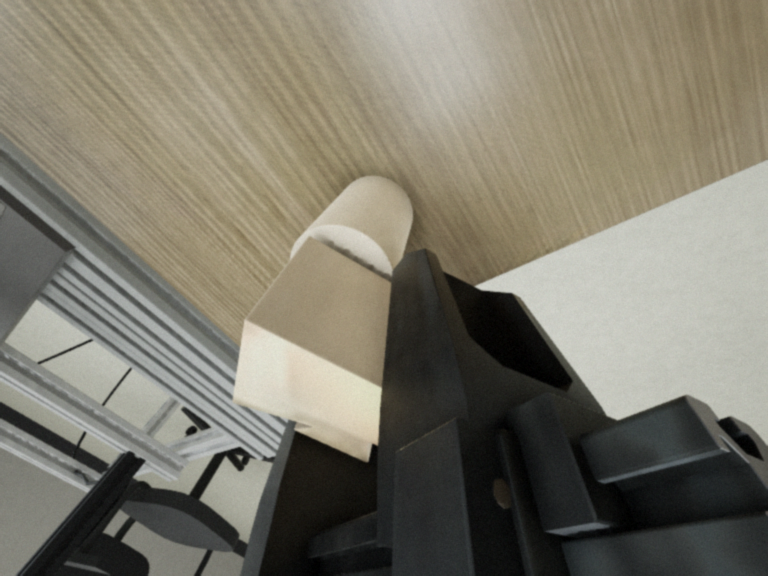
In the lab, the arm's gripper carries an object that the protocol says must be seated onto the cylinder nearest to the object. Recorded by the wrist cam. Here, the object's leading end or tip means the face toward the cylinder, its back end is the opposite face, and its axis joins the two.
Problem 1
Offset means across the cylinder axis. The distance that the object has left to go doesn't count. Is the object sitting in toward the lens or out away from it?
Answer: out
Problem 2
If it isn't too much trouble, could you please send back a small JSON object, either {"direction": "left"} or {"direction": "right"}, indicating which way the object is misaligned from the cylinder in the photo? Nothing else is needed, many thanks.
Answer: {"direction": "right"}
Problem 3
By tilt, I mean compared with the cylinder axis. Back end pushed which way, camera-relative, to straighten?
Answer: Toward the camera.
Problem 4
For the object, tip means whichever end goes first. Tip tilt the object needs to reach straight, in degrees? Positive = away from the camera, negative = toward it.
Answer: +3.9°
